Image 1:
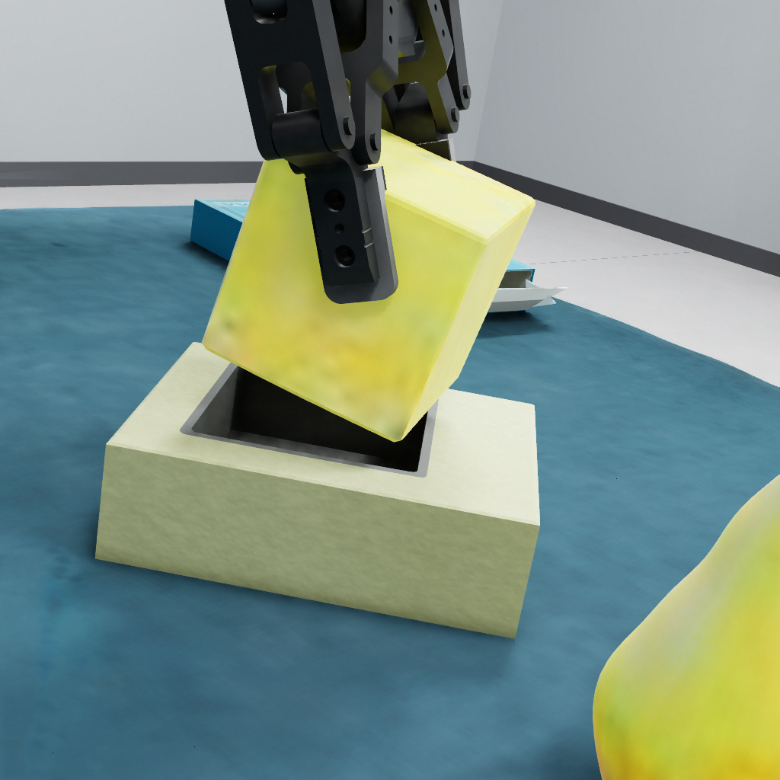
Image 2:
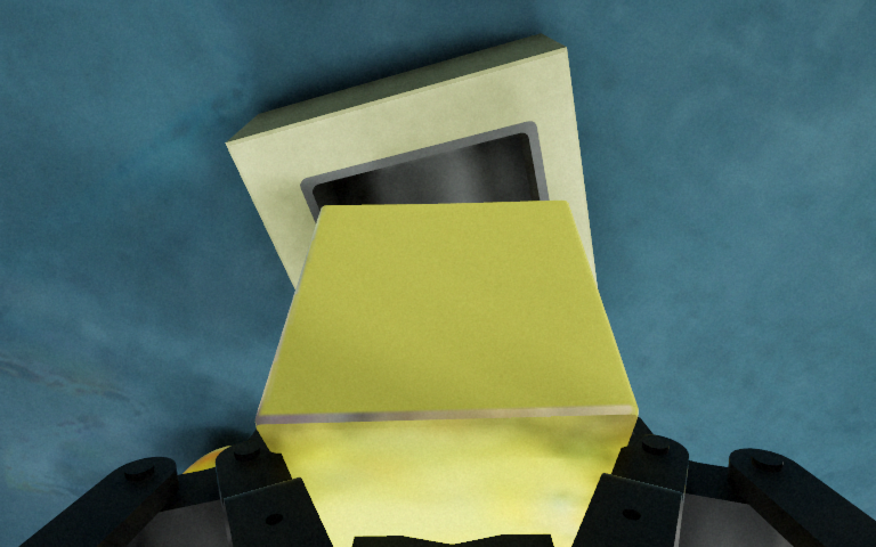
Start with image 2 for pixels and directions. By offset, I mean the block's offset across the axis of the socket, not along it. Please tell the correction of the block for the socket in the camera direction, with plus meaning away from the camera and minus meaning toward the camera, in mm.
-3 mm
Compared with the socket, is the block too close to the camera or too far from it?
Too far
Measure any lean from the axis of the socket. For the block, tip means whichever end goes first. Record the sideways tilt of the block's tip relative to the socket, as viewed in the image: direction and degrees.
Right, 2°
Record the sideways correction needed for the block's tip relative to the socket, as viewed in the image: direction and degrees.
Left, 2°
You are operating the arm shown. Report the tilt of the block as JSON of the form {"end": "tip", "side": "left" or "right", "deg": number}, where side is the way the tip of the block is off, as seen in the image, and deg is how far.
{"end": "tip", "side": "right", "deg": 2}
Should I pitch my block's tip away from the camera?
Yes.
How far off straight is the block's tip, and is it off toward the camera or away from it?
12°, toward the camera
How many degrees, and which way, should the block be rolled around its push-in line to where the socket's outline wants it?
13° counterclockwise.
